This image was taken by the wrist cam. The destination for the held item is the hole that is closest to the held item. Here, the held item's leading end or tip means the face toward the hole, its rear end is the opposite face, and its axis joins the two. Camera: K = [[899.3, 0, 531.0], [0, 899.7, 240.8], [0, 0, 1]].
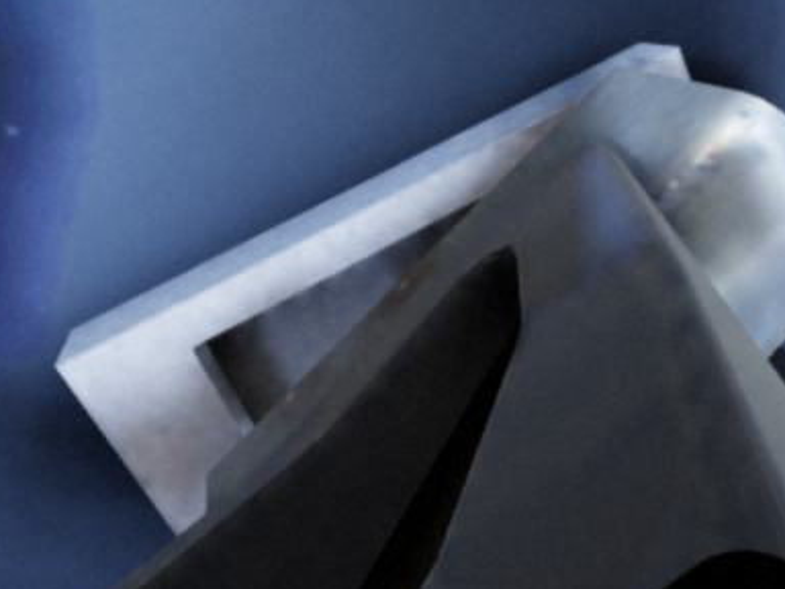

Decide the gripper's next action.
Twist the held item 18.5° clockwise, as seen from its rear end. Shift the held item 1.7 mm to the right and 5.7 mm toward the bottom of the picture. Then guide it straight in.
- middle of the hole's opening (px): [436, 300]
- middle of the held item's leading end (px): [470, 324]
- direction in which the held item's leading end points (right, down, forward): [-0.31, -0.26, 0.92]
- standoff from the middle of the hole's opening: 26.4 mm
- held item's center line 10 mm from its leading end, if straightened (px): [494, 355]
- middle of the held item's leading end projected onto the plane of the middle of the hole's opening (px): [423, 262]
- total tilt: 0.9°
